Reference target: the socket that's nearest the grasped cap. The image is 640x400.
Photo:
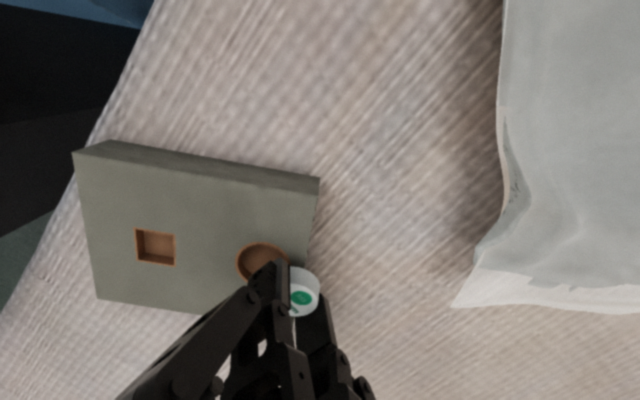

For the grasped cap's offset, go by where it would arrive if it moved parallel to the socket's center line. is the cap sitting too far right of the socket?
yes
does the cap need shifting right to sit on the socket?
no
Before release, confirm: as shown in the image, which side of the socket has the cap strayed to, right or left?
Right
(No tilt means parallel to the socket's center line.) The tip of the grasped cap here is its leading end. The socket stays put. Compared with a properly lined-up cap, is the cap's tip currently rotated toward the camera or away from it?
The tip is rotated 10.8° toward the camera.
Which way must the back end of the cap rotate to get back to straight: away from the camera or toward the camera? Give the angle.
Toward the camera, 10.8°
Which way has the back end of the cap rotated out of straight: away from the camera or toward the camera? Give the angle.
Away from the camera, 10.8°
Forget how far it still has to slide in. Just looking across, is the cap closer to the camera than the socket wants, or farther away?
farther away
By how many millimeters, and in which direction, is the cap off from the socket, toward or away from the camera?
2 mm away from the camera
